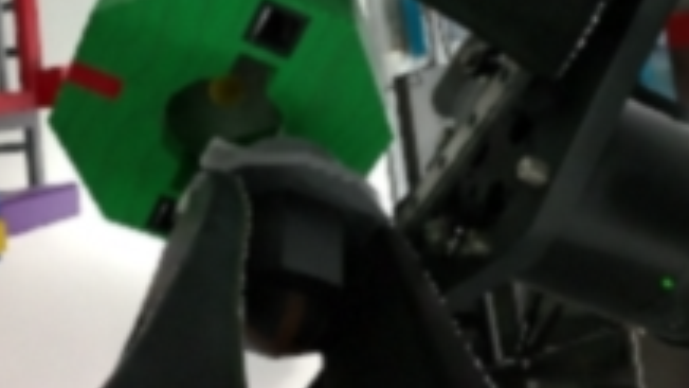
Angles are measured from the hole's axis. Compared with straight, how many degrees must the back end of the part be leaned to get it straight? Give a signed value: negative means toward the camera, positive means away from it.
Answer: -10°
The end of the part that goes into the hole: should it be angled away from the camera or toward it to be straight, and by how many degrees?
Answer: Away from the camera, 10°
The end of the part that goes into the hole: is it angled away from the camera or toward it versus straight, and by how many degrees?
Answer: Toward the camera, 10°
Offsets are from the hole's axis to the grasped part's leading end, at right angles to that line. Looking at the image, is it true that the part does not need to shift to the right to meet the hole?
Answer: Yes
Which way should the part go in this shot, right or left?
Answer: It should go left.
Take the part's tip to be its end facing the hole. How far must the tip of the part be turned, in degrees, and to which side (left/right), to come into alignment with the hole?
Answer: 3 degrees, left
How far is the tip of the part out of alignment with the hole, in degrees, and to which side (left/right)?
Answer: 3 degrees, right
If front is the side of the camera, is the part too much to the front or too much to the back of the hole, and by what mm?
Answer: Too much to the back, 5.5 mm.
